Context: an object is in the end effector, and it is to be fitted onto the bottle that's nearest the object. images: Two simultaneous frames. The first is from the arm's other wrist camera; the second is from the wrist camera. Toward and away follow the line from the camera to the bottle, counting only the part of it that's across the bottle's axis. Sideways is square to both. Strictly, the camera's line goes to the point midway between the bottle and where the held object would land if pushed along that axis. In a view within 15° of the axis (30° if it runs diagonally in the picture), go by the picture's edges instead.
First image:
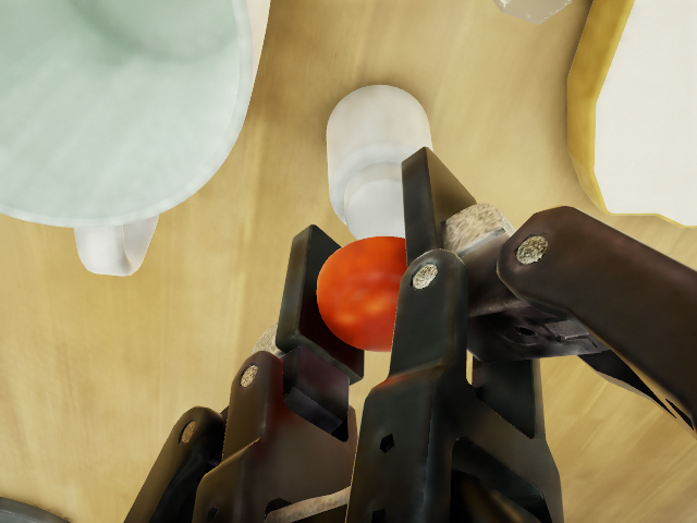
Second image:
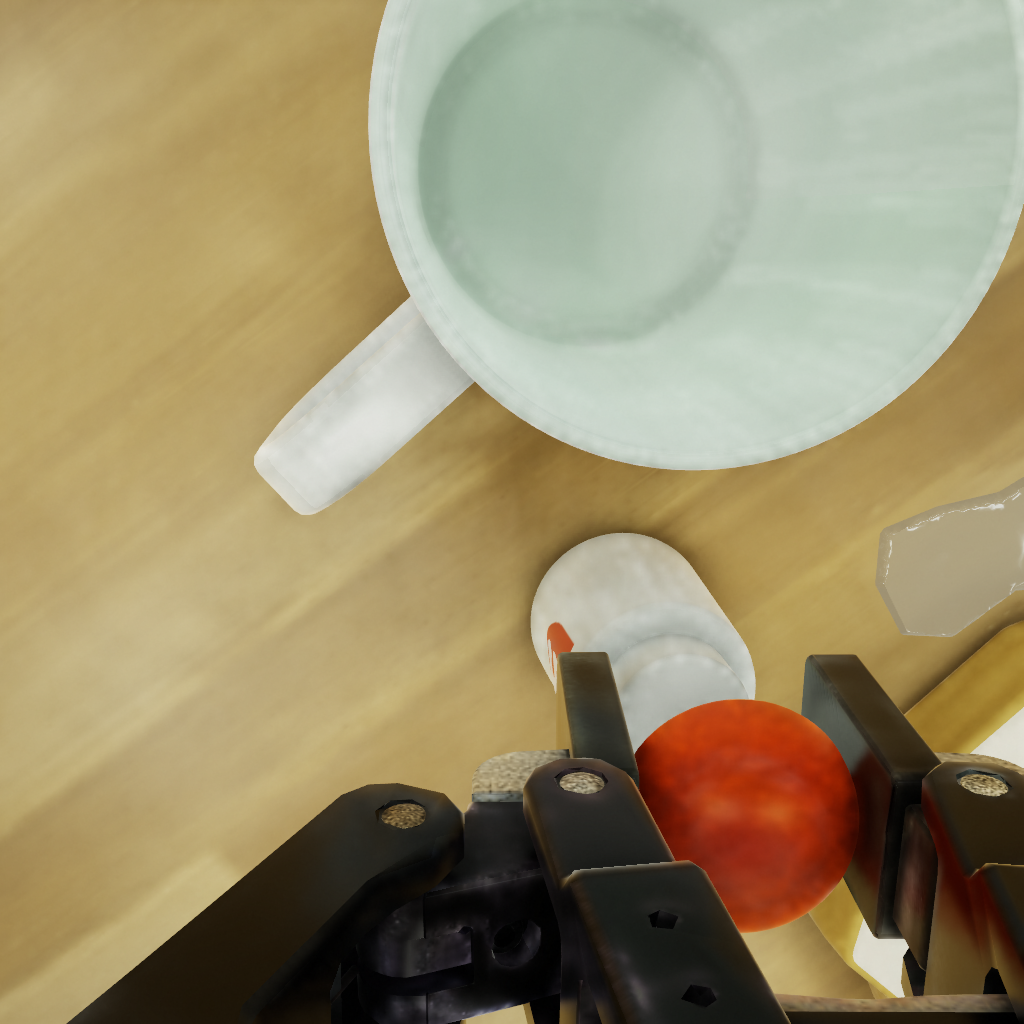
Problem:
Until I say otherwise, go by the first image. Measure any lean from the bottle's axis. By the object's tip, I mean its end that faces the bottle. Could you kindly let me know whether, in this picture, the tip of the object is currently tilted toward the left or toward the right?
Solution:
The tip is tilted toward the right.
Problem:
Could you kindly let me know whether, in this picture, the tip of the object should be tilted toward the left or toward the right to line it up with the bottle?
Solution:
The tip should be tilted toward the left.
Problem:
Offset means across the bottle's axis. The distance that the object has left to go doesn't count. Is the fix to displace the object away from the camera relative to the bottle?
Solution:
Yes
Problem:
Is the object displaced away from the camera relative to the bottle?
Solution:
No
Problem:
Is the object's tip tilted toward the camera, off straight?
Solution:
Yes.
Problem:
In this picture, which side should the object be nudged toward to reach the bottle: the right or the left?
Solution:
It should be nudged toward the right.
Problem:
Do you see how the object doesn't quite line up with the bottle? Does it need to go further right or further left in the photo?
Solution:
It needs to go further right.
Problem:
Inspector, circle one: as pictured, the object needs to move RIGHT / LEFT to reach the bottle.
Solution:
Right
